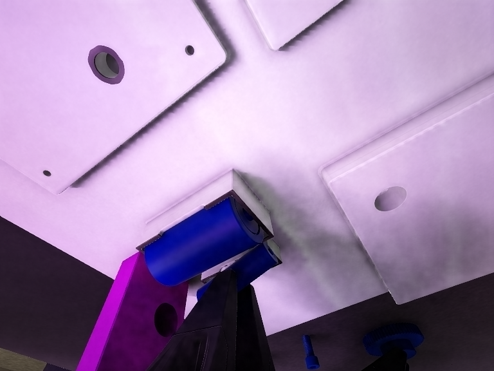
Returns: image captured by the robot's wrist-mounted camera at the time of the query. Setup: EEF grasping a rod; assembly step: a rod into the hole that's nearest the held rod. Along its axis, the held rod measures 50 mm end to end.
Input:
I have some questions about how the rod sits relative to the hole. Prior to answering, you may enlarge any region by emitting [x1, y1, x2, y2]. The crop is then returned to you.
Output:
[130, 181, 320, 371]
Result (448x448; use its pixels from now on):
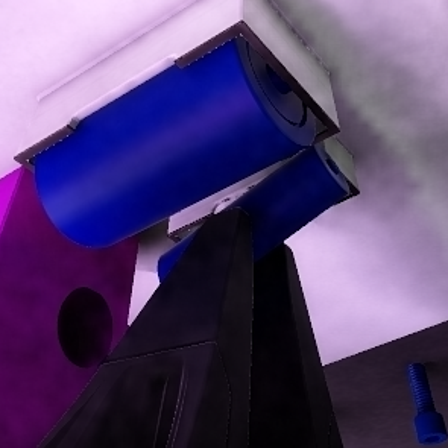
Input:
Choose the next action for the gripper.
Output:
Swing the rod's tail end 11 degrees toward the bottom of the picture and 8 degrees toward the viewer, pivoting on its leading end. Then guide it straight in.
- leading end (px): [174, 282]
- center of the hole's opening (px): [86, 325]
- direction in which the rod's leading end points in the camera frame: [-0.78, 0.61, 0.09]
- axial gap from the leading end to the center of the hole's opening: 30 mm
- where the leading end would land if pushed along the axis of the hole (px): [86, 323]
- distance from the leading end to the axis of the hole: 1 mm
